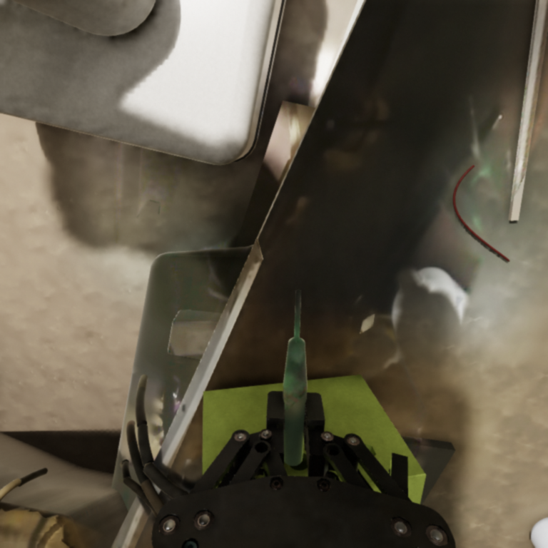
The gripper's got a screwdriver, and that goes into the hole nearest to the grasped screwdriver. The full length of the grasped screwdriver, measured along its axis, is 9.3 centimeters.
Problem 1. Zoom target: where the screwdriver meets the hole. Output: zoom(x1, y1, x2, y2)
zoom(230, 380, 360, 510)
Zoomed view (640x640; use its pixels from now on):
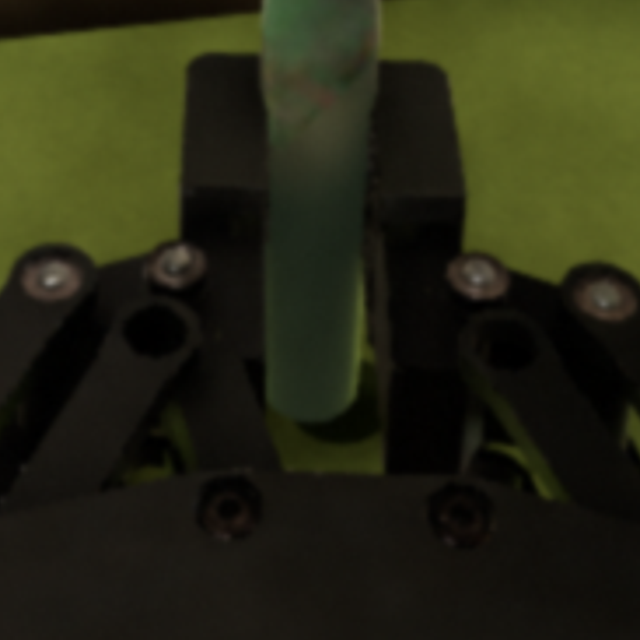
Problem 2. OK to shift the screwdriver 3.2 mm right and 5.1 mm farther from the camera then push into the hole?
Yes. It's already straight, so go ahead.
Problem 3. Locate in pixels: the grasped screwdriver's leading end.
(308, 388)
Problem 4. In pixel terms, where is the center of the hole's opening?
(338, 396)
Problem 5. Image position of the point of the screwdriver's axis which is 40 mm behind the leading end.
(319, 68)
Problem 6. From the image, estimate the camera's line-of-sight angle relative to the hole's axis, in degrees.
42°
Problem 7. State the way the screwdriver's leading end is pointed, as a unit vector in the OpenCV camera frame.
[-0.01, 0.94, 0.35]
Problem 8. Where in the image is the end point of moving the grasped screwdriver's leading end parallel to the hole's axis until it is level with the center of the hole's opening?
(306, 435)
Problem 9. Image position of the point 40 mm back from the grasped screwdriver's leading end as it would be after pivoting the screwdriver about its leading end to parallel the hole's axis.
(318, 67)
